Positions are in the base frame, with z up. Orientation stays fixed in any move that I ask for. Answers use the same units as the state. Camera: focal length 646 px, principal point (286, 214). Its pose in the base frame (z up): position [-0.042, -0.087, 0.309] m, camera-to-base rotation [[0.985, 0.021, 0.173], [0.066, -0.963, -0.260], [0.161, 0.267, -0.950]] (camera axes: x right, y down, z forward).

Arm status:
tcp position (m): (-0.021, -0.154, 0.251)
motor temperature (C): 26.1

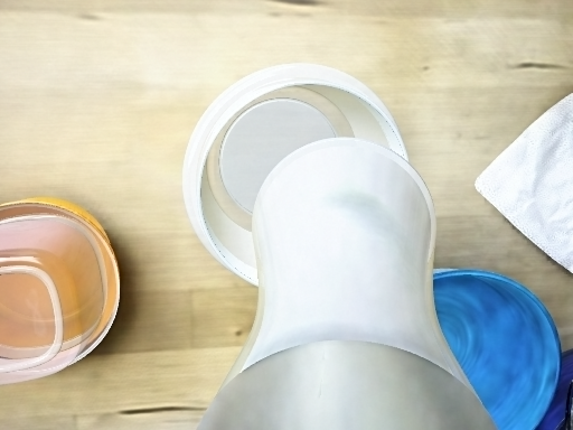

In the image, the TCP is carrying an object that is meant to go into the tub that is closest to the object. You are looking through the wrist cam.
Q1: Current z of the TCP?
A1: 0.251

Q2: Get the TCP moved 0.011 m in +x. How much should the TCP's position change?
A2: (0.011, 0.000, 0.000)
